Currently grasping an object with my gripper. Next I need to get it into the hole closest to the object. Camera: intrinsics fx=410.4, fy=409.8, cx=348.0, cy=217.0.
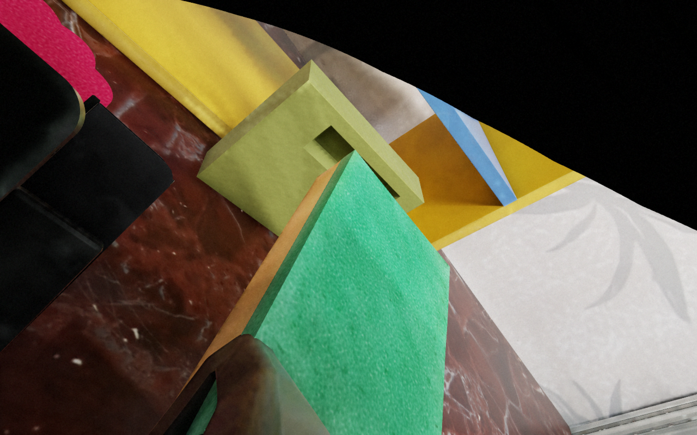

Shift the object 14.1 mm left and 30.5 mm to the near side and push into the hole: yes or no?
No. That move goes the wrong way. Tilt the object's back end 14 degrees right and 9 degrees to the far side, pivoting on its leading end. Move the object 14.1 mm left and 30.5 mm to the far side. Then guide it straight in.
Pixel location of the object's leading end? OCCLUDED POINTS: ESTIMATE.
[385, 222]
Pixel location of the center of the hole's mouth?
[354, 172]
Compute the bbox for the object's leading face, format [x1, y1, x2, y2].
[317, 149, 450, 283]
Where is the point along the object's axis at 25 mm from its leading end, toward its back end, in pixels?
[375, 258]
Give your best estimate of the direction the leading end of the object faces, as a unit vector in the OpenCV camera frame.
[0.23, -0.55, 0.80]
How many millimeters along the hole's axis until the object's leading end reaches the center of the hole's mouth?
79.6 mm
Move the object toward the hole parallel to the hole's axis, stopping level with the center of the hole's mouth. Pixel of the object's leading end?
[374, 128]
